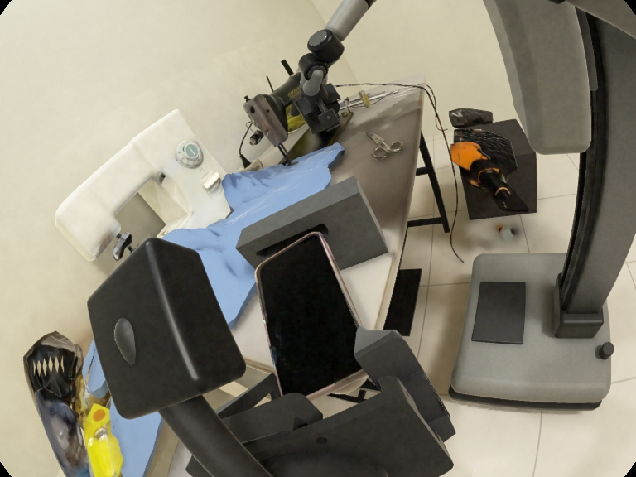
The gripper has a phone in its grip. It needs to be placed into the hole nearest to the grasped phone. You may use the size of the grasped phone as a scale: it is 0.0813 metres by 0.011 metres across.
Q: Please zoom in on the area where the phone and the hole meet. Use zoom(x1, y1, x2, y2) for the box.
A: zoom(100, 177, 400, 477)
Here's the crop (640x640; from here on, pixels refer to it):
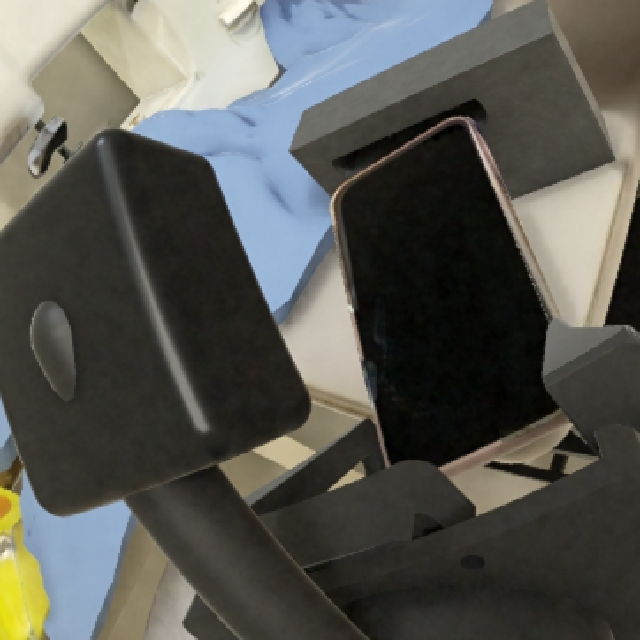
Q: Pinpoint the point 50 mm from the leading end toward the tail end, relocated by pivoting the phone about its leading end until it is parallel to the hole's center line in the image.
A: (388, 235)
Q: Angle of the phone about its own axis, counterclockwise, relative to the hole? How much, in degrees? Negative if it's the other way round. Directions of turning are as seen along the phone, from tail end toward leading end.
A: 0
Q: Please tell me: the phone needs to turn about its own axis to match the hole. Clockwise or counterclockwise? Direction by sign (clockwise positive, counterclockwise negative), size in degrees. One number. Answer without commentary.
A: 0
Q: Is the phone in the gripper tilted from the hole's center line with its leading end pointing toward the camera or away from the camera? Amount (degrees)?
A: Away, 3°
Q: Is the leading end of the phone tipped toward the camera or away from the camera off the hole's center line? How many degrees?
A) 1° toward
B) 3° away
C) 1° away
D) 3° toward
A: B
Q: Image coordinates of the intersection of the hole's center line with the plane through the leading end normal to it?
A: (405, 155)
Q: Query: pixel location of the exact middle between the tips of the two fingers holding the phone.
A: (466, 387)
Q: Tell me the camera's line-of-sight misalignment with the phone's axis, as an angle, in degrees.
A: 41°
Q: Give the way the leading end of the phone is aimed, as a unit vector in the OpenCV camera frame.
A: [-0.26, -0.60, 0.76]
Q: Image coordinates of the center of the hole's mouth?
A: (406, 142)
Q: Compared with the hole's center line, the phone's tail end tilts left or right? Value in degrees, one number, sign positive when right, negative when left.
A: 15
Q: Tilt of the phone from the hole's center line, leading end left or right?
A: Left
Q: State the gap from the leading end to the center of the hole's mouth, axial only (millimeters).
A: 9.8 mm
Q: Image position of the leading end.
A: (399, 155)
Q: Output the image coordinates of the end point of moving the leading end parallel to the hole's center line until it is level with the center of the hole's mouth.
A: (401, 142)
